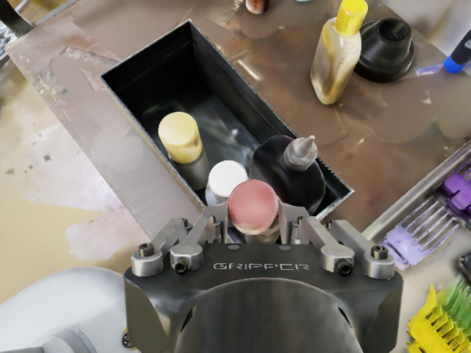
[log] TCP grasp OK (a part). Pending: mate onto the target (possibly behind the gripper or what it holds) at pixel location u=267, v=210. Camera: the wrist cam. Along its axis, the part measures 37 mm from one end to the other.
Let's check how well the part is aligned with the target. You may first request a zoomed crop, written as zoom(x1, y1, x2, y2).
zoom(190, 130, 320, 260)
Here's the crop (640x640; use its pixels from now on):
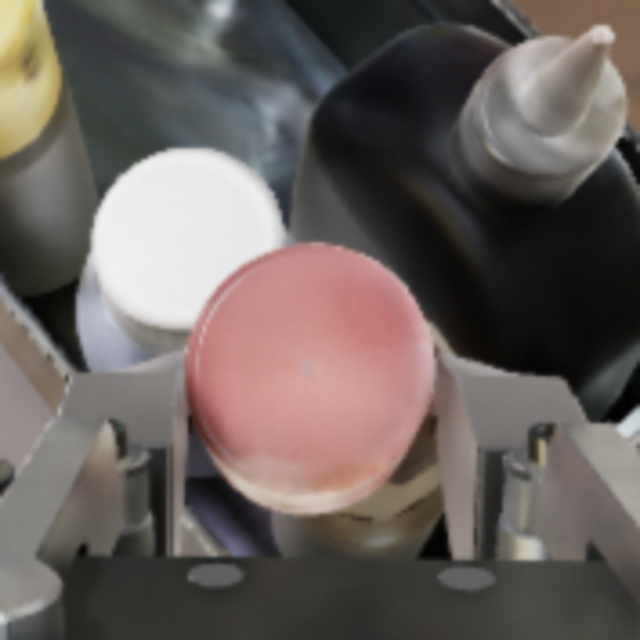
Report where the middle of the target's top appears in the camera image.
(382, 395)
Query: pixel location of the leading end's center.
(308, 403)
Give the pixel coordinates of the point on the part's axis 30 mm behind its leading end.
(315, 371)
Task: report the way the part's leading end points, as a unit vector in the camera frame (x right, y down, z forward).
[0.02, 0.23, 0.97]
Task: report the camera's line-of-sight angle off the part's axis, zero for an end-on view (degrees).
8°
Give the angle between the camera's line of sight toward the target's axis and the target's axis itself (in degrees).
14°
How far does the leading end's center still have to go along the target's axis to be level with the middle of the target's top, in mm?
Hard to tell when looking along the axis: about 0 to 12 mm. A side view would settle it.
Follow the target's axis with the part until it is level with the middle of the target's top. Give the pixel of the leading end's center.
(306, 412)
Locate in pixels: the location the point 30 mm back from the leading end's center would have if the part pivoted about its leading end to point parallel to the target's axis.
(315, 351)
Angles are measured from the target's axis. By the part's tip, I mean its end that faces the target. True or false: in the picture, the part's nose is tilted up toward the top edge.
True
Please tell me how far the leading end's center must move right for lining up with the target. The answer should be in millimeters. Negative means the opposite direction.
11.1
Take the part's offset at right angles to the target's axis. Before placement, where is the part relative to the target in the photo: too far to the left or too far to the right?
It's too far to the left.
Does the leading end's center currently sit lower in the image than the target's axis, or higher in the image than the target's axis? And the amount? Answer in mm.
Lower, 2.6 mm
